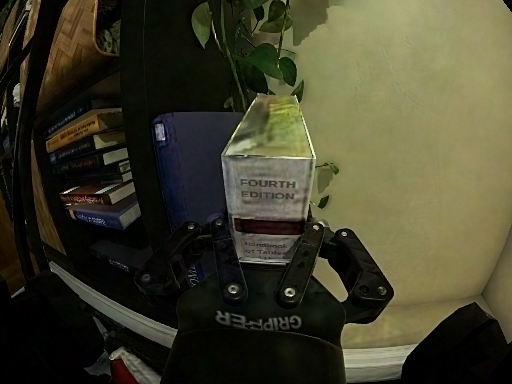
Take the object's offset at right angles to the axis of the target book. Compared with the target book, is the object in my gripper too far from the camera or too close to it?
It's too close to the camera.
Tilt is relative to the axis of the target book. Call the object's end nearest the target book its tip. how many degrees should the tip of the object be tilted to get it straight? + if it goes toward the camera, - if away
-11°
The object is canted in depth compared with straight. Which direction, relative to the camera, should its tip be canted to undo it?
Away from the camera
